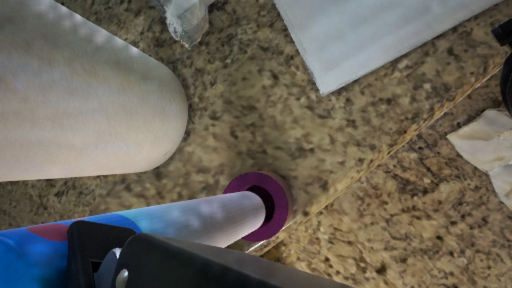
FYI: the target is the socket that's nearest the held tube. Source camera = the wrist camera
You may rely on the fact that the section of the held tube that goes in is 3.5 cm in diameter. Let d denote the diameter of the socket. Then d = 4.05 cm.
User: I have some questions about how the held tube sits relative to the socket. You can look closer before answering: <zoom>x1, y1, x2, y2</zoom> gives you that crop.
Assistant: <zoom>200, 120, 330, 250</zoom>
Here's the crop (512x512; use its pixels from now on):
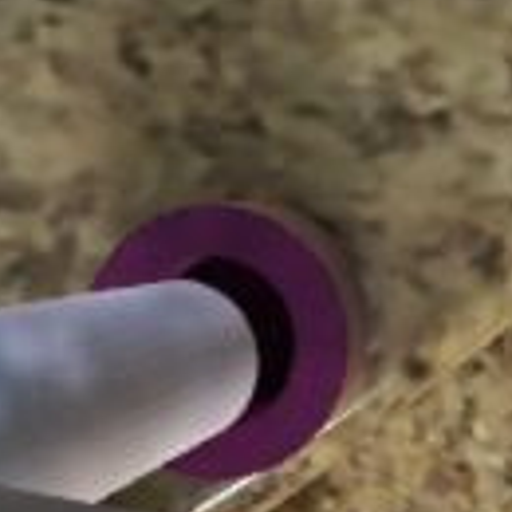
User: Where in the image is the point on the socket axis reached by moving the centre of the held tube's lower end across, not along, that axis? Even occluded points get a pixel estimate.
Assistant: (185, 356)
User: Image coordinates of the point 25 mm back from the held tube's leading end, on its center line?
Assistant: (145, 374)
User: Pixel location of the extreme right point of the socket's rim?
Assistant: (296, 344)
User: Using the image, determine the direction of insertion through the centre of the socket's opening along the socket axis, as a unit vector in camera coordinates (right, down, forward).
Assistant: [0.22, 0.05, 0.97]
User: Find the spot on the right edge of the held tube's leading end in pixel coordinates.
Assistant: (260, 362)
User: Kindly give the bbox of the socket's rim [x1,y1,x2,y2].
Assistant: [130, 256, 294, 428]
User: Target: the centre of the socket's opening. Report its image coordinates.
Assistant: (211, 342)
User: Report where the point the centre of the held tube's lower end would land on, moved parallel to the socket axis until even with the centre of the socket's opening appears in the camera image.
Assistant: (210, 344)
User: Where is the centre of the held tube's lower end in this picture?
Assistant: (183, 359)
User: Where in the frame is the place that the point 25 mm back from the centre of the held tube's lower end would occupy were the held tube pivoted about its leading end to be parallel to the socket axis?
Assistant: (153, 376)
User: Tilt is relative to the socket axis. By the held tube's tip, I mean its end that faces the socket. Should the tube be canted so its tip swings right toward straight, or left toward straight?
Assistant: Left
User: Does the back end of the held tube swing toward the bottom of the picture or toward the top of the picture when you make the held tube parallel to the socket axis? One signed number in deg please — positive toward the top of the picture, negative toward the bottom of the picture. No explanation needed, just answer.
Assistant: -1
